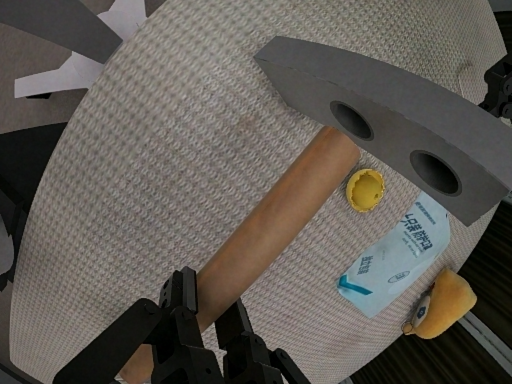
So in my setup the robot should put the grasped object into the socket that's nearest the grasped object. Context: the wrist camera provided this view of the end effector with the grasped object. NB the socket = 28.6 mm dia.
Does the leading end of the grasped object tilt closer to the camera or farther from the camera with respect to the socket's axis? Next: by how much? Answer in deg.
2° farther
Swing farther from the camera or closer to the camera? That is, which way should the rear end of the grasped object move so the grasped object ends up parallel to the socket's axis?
Farther
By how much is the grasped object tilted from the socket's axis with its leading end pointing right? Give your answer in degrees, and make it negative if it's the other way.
-2
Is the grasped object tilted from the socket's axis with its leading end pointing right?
No
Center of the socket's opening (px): (351, 121)
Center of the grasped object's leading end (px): (341, 142)
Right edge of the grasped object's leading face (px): (359, 158)
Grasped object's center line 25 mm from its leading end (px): (314, 175)
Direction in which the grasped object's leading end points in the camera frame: [0.64, -0.76, -0.06]
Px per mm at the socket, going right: 1.7
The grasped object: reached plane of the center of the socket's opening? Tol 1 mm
No
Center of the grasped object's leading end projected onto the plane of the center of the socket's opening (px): (356, 124)
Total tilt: 3°
